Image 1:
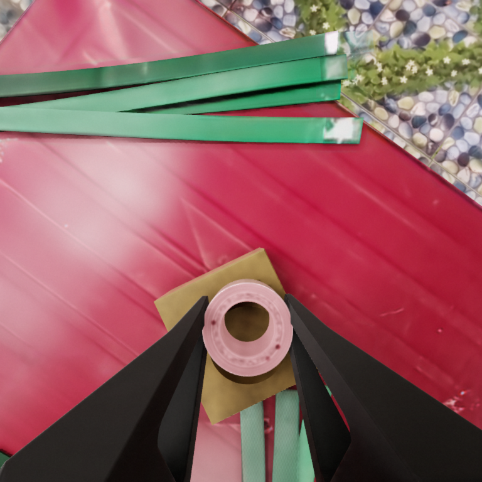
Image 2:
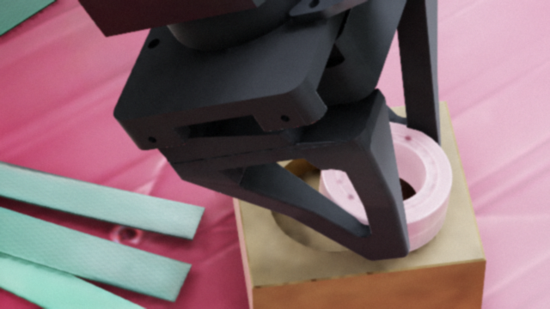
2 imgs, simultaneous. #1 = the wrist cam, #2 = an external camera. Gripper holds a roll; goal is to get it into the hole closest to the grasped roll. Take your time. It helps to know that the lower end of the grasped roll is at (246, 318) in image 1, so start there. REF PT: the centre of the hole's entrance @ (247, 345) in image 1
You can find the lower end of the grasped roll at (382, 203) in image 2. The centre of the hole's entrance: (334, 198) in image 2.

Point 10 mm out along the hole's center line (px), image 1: (248, 355)
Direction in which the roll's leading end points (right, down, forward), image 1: [0.01, 0.08, 1.00]
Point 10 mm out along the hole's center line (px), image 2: (334, 179)
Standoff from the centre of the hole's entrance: 2.9 mm
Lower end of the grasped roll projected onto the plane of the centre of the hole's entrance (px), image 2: (382, 208)
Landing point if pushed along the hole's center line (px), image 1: (246, 316)

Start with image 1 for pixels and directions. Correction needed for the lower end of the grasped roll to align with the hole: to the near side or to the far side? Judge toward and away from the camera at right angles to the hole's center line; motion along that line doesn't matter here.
Far side

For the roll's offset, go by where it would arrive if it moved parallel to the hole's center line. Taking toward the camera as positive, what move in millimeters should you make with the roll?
-15.8 mm

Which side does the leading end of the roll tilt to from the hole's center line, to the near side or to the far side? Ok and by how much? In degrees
Far side, 4°

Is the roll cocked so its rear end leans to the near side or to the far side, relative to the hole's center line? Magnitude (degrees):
Near side, 4°
